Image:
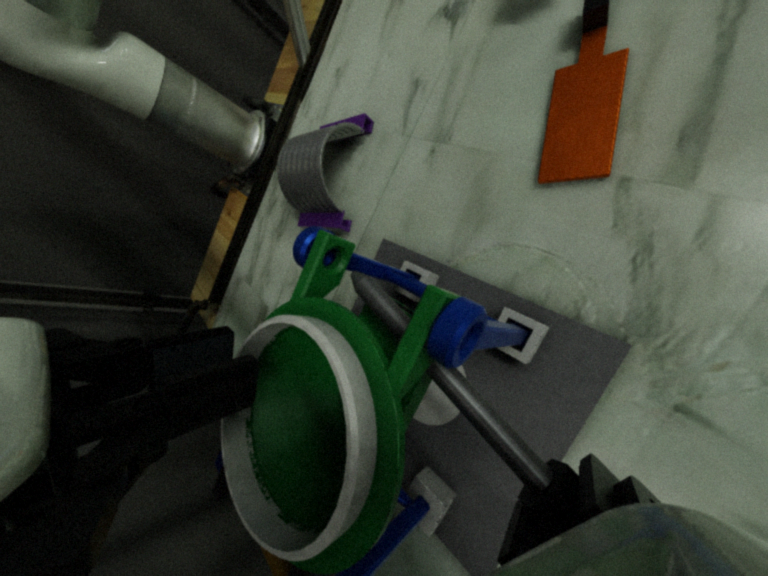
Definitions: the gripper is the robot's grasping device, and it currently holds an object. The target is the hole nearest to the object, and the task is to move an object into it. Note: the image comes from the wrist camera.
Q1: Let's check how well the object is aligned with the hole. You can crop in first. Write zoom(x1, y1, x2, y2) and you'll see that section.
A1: zoom(310, 220, 420, 330)
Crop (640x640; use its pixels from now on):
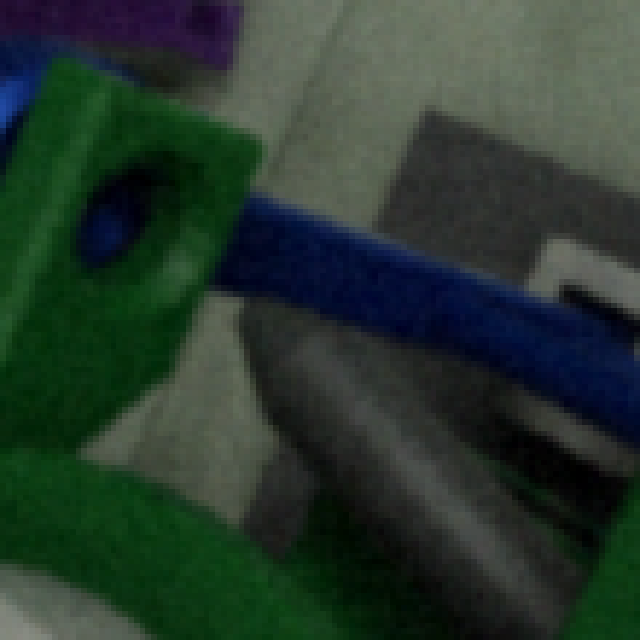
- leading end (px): (251, 309)
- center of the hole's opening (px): (145, 235)
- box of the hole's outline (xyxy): [75, 156, 210, 312]
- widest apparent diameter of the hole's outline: 164 px
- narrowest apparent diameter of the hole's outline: 122 px
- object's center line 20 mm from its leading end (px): (379, 450)
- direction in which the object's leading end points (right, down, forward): [-0.64, -0.68, 0.37]
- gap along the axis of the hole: 12.1 mm
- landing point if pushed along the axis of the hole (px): (176, 264)
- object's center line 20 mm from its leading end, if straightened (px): (392, 392)

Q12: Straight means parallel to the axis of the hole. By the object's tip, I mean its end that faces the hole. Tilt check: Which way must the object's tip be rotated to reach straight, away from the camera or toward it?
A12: The tip must be rotated 13.3° away from the camera.

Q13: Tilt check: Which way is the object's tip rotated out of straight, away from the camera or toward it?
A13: The tip is rotated 13.3° toward the camera.

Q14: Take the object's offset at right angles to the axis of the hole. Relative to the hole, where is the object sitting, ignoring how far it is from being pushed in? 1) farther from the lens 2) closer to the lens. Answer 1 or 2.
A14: 1

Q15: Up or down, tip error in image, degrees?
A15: Up 15.2°
